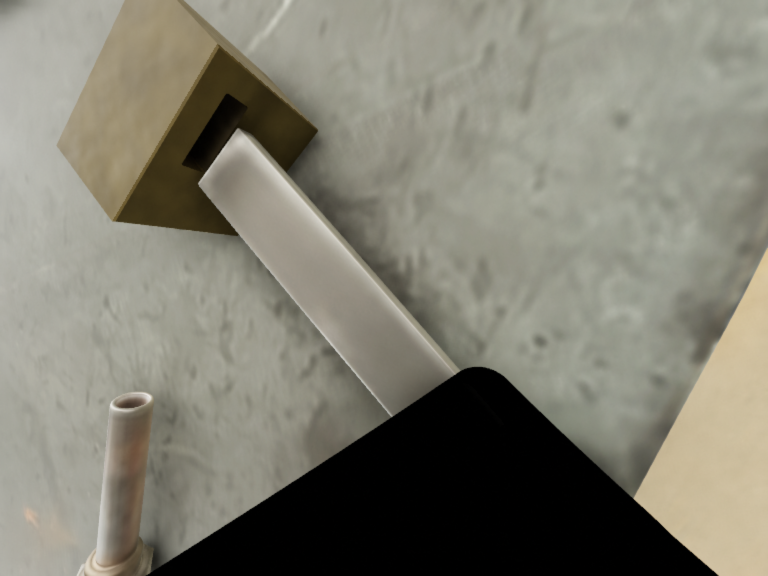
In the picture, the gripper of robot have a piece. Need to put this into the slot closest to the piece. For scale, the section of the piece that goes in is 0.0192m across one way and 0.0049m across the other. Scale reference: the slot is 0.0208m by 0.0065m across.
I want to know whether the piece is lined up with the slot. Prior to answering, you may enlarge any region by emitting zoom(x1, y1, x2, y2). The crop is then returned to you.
zoom(120, 30, 450, 360)
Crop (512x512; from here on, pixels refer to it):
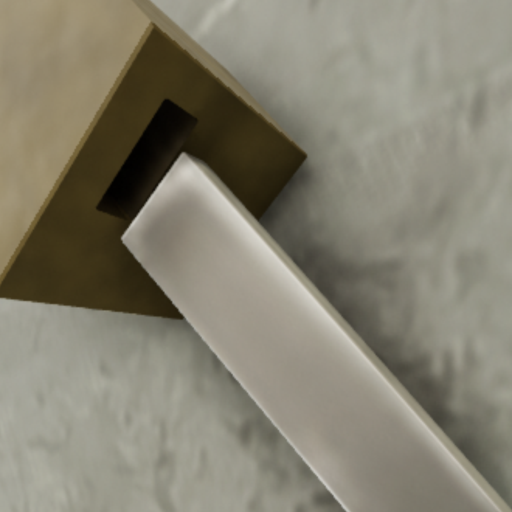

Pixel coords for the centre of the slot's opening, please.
(147, 164)

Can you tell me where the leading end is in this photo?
(160, 199)

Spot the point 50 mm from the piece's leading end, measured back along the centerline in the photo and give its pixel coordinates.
(353, 423)

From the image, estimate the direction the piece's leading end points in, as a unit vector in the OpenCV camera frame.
[-0.66, -0.75, 0.05]

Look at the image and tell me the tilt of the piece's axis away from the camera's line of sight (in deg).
52°

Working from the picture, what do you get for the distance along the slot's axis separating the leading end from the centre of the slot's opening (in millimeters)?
2.0 mm

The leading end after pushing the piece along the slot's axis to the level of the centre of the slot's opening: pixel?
(153, 191)

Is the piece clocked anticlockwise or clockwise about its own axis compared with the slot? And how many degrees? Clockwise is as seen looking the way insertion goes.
Anticlockwise, 1°

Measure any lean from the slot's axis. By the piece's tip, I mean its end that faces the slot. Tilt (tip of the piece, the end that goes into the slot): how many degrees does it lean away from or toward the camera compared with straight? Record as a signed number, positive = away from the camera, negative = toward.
-6°

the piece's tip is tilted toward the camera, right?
yes

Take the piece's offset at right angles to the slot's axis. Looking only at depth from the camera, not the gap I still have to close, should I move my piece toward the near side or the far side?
Toward the near side.

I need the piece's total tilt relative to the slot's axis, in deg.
6°
